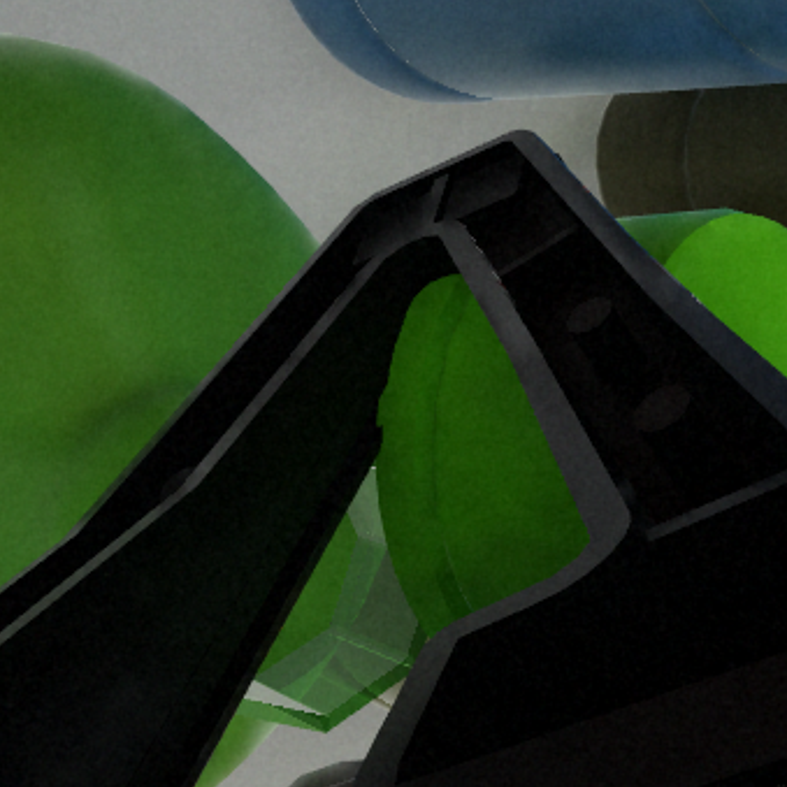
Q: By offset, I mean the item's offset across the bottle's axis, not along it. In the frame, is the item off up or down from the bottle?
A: up

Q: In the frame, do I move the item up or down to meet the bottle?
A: down

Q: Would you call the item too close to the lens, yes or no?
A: Yes

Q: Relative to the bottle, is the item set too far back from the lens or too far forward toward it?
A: Too far forward toward the lens, 6.5 mm.

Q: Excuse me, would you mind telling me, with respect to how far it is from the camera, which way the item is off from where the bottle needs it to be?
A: Too near the camera

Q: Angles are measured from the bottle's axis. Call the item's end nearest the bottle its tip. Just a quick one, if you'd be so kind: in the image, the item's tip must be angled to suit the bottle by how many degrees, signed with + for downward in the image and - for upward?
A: -12°

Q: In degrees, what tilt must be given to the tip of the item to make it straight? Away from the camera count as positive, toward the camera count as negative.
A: +13°
